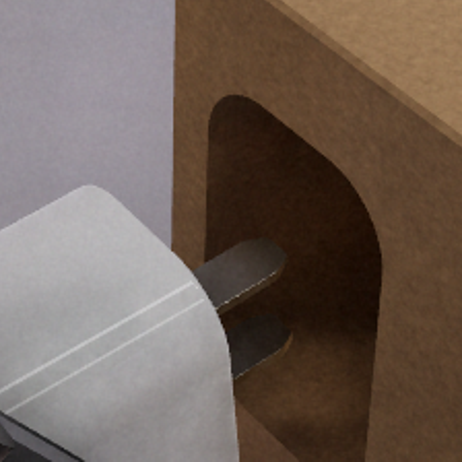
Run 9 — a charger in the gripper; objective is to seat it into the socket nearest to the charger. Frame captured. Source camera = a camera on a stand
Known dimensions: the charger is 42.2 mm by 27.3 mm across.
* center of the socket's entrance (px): x=286, y=295
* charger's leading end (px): x=281, y=288
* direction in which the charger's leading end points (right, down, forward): [0.74, -0.43, 0.51]
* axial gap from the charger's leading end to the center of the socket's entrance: 0.001 m
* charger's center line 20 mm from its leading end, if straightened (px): x=131, y=360
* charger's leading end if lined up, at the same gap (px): x=277, y=299
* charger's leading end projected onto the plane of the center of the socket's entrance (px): x=289, y=284
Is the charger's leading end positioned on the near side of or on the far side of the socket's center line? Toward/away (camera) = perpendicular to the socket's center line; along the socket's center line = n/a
near side
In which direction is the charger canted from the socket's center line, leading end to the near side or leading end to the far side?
near side
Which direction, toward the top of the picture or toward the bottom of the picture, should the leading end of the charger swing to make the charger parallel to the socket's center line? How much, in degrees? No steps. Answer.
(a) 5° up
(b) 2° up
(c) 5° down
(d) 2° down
c
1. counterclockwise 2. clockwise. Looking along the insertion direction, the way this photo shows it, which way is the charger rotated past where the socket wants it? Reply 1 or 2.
2
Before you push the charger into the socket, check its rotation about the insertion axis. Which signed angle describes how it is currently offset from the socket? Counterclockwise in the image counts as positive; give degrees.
-2°
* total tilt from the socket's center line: 8°
